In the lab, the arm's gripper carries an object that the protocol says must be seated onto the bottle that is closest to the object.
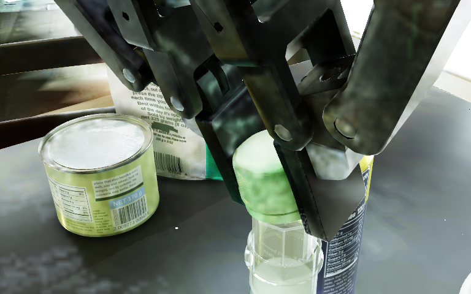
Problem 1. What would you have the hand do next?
Tilt the object's rear end 12° right and 2° to the far side, pivoting on its lower end. Then push it straight on.
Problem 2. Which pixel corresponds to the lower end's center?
(285, 196)
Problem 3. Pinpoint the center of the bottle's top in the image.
(285, 209)
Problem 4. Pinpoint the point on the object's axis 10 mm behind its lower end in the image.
(278, 170)
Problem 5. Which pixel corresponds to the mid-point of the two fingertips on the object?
(297, 199)
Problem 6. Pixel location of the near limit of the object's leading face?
(284, 224)
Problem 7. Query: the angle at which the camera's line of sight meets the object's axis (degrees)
52
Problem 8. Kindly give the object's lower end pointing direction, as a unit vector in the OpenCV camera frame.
[0.24, 0.81, 0.53]
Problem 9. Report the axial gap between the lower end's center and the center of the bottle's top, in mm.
5.2
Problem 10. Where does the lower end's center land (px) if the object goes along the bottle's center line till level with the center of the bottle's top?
(284, 209)
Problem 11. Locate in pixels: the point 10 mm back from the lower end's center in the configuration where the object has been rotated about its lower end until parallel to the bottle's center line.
(286, 169)
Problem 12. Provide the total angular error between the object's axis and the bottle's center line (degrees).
13
